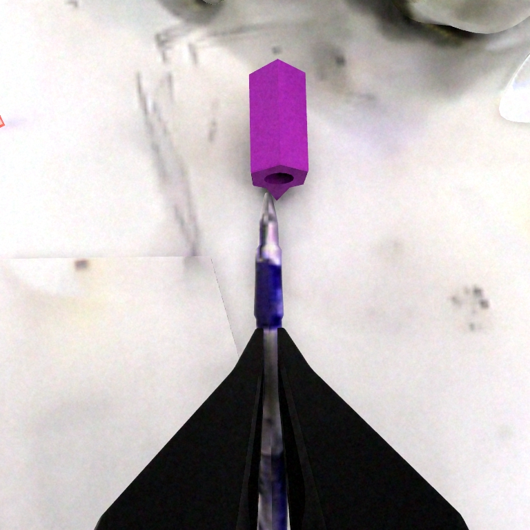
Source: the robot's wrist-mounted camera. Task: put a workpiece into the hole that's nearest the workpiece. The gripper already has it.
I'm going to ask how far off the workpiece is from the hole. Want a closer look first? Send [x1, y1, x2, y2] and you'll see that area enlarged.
[200, 130, 340, 270]
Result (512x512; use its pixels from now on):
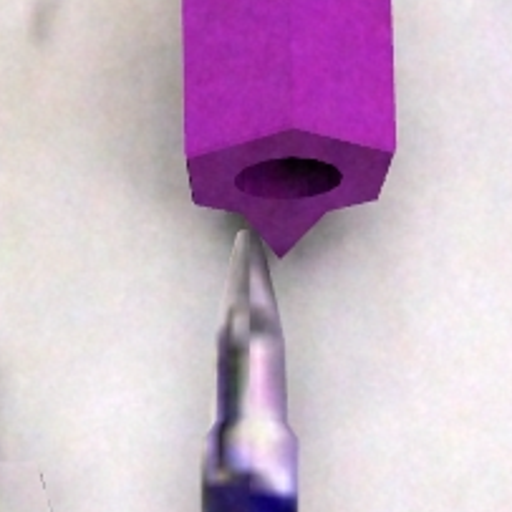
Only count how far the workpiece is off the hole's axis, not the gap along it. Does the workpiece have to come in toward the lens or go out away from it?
in
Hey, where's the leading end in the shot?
[248, 233]
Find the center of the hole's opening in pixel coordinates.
[288, 180]
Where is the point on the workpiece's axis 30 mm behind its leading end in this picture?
[251, 470]
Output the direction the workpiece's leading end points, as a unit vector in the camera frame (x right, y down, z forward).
[-0.01, -1.00, 0.08]
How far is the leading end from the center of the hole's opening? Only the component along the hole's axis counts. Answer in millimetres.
5.8 mm
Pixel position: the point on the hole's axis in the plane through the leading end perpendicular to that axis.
[289, 226]
